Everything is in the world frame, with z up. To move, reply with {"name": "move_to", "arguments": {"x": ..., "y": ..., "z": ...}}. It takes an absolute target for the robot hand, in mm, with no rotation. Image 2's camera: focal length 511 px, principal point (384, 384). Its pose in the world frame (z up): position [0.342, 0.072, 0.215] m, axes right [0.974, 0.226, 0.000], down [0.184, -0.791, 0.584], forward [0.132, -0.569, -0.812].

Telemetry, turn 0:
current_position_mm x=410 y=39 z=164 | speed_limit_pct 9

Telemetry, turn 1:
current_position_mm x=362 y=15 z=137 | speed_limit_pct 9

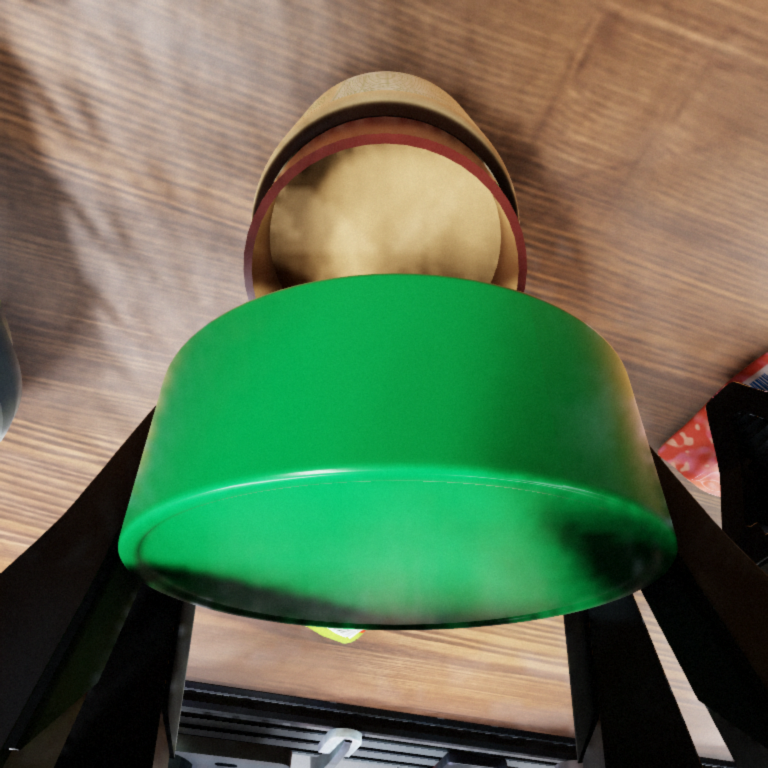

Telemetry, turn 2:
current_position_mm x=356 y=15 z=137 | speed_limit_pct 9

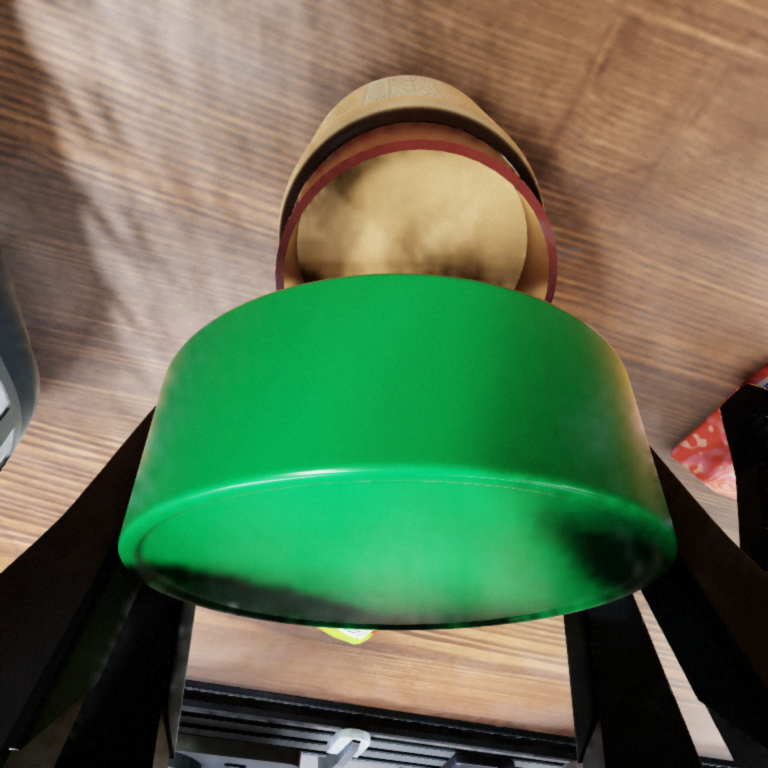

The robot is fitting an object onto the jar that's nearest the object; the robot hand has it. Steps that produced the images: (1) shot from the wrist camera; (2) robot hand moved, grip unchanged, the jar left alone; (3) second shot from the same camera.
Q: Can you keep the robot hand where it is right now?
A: {"name": "move_to", "arguments": {"x": 356, "y": 15, "z": 137}}
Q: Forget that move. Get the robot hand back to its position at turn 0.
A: {"name": "move_to", "arguments": {"x": 410, "y": 39, "z": 164}}
